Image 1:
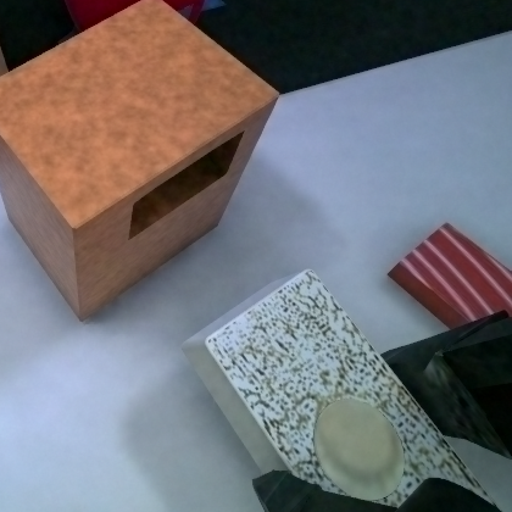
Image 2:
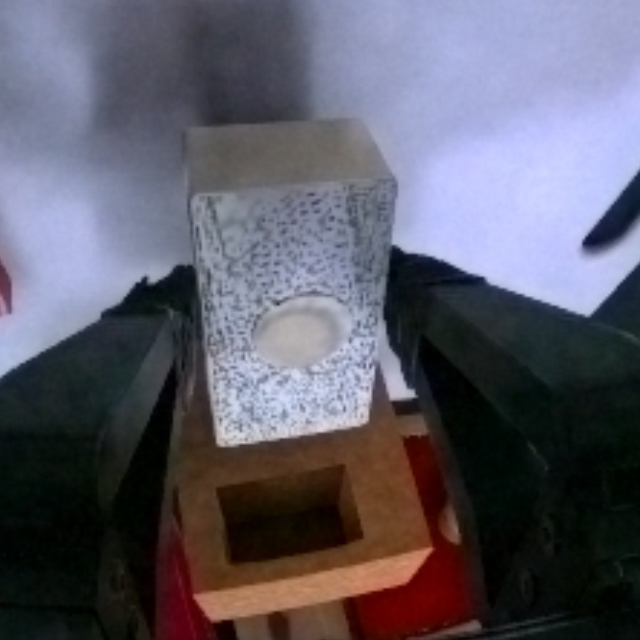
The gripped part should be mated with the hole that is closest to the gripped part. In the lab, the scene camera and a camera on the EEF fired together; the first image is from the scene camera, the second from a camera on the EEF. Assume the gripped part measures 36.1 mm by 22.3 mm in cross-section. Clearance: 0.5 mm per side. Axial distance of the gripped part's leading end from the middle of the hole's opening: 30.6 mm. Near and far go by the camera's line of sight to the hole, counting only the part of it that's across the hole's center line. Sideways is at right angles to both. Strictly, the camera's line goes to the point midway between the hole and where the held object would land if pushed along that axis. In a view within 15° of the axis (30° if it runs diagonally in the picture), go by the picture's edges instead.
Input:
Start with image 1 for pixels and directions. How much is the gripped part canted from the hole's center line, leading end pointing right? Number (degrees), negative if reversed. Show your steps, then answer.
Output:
Leading end at (241, 307)
50 mm back along its center line: (374, 491)
If it were straight, that would be at (406, 489)
The difference has a component of 27.2 px left
At about 4.32 px/mm, that's 27.2 / 4.32 = 6.3 mm
Its rear end leans asin(6.3 / 50) = 7° that way, so its leading end points right
Final answer: 7

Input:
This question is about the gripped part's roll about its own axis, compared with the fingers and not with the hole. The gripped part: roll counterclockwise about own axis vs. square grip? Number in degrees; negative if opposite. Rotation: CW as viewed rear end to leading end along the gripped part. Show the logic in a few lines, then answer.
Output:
Across its leading end, its midline runs from (189, 343) to (291, 273)
Square in the fingers, that would run from (191, 342) to (287, 274)
So it's rolled about 6° counterclockwise
Final answer: 6

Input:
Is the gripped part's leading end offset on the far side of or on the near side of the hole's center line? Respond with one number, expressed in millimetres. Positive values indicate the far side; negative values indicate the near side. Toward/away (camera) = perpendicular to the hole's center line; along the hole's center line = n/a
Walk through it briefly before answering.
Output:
Image 1: leading end at (241, 307), hole at (184, 186)
Image 2: leading end at (285, 402), hole at (288, 515)
Let g be the gap along the axis, d the offset away from image 1's camera, and s the offset to the right in image 1
s ≈ -10.9 mm
In image 1 it looks 34.0 mm out along the axis: 0.96 g + 0.29 d + 0.01 s = 34.0
In image 2 it looks 27.7 mm out along the axis: 0.28 g + 0.79 d - 0.54 s = 27.7
Solving: g = 30.4 mm, d = 16.8 mm
Final answer: 16.8

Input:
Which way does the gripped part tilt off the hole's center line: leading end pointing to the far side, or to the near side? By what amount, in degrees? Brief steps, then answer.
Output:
If it were straight, the gripped part would be seen about 86° from end-on
It's seen about 96° from end-on
Its rear end leans 96 - 86 = 10° to the far side, so its leading end points to the near side
Final answer: 10 degrees to the near side

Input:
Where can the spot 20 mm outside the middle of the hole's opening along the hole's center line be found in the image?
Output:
(239, 242)

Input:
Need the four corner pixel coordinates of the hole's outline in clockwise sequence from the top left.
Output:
(133, 202), (245, 128), (226, 174), (128, 240)

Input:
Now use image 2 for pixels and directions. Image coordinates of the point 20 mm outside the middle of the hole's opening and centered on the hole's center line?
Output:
(288, 492)

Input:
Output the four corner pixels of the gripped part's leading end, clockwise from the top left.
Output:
(207, 378), (346, 358), (367, 425), (217, 448)

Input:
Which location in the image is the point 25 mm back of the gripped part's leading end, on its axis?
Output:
(285, 333)

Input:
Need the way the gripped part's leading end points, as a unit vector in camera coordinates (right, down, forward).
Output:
[0.03, 0.79, 0.62]

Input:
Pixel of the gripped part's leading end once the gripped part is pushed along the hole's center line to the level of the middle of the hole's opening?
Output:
(286, 448)

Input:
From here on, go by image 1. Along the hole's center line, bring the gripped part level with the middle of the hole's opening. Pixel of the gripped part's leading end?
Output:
(167, 224)

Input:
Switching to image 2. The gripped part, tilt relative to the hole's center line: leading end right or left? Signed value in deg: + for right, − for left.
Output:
-1
